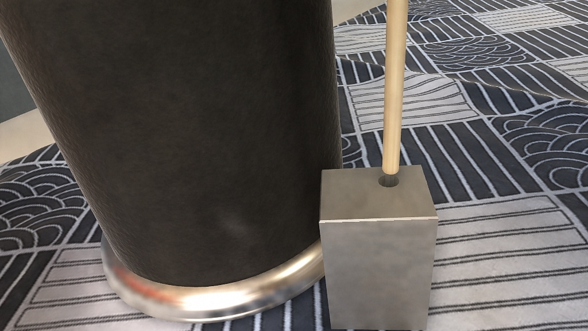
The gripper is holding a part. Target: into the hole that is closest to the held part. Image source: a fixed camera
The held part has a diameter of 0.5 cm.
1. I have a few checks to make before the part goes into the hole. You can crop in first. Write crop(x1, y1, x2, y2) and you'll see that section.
crop(310, 80, 450, 220)
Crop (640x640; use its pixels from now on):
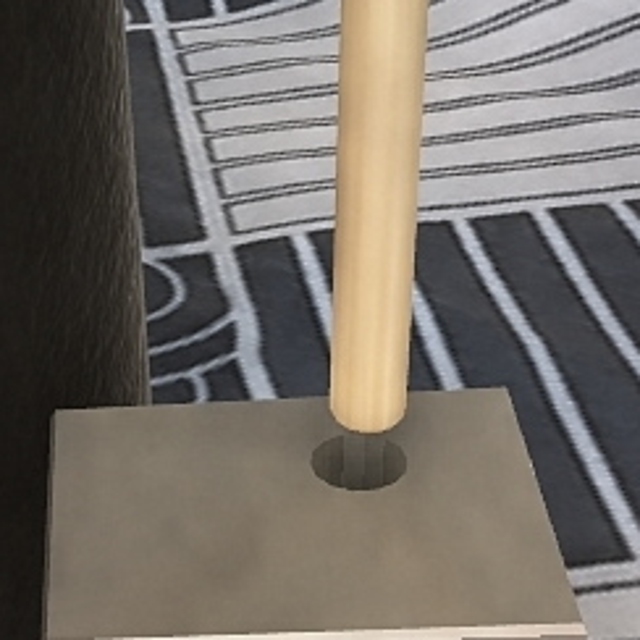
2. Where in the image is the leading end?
(367, 414)
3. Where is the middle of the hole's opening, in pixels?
(358, 461)
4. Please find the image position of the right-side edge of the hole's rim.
(408, 462)
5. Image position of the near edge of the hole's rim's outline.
(358, 491)
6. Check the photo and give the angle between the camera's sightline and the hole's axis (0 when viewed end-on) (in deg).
53
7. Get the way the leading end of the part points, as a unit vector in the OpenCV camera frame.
[0.11, 0.81, 0.58]
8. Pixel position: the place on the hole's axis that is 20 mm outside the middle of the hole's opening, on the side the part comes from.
(362, 196)
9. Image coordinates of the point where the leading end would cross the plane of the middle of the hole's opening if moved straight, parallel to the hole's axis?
(366, 444)
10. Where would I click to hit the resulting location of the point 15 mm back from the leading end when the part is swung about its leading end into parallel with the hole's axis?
(370, 217)
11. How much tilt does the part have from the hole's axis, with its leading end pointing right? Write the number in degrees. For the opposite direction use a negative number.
-1
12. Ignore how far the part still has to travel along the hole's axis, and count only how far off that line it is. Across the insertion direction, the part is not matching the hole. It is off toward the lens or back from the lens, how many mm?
Back from the lens, 2.0 mm.
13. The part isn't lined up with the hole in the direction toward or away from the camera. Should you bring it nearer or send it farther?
Nearer
